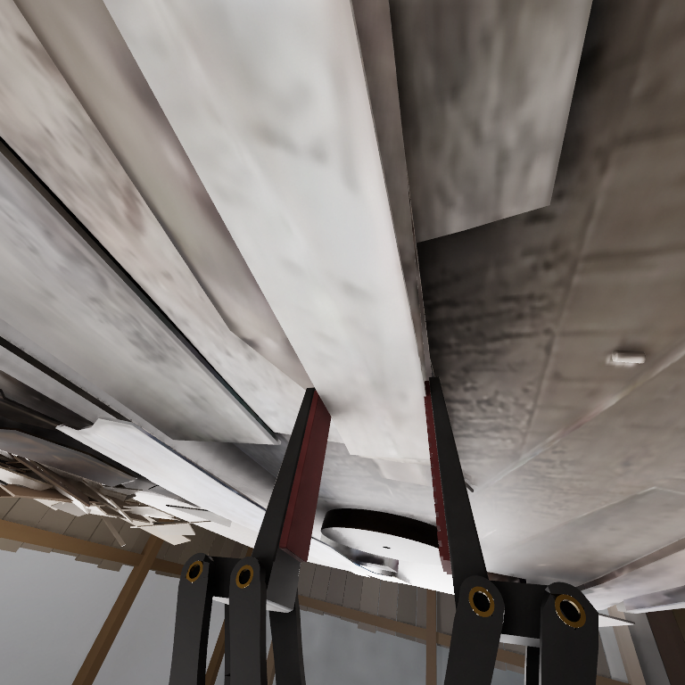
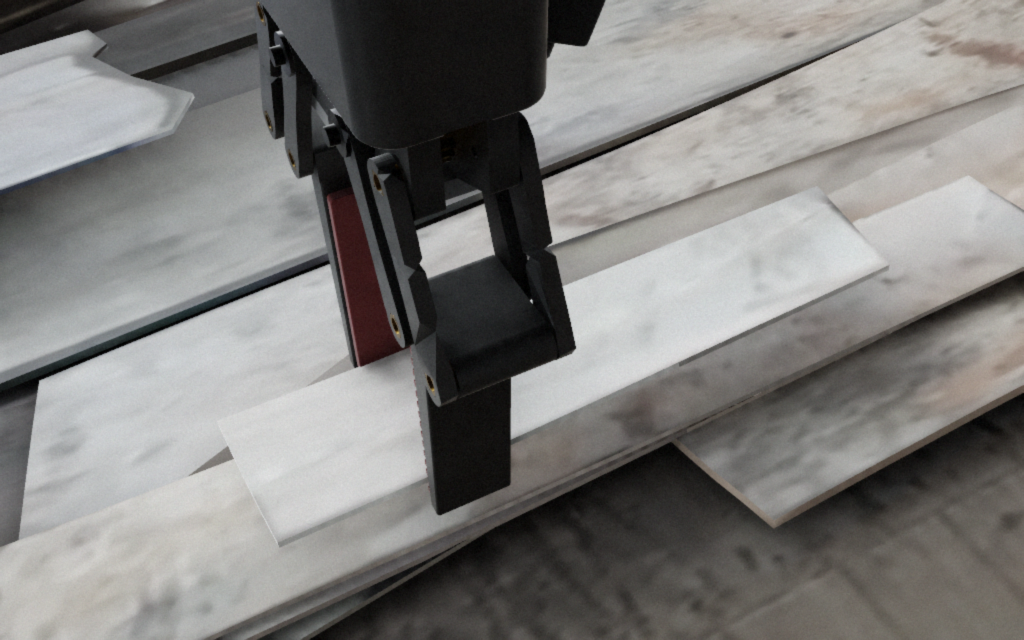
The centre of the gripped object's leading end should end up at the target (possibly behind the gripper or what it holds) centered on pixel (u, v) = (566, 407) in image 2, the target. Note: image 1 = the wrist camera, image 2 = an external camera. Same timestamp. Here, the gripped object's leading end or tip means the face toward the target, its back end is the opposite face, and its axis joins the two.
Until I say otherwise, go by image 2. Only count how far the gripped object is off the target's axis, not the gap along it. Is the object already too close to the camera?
No
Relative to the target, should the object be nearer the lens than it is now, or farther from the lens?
Nearer
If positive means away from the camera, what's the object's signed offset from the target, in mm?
+5.6 mm
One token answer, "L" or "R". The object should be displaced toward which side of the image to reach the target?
L
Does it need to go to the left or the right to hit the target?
left
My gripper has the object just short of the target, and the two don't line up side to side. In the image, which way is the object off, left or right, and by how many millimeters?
Right, 10.2 mm
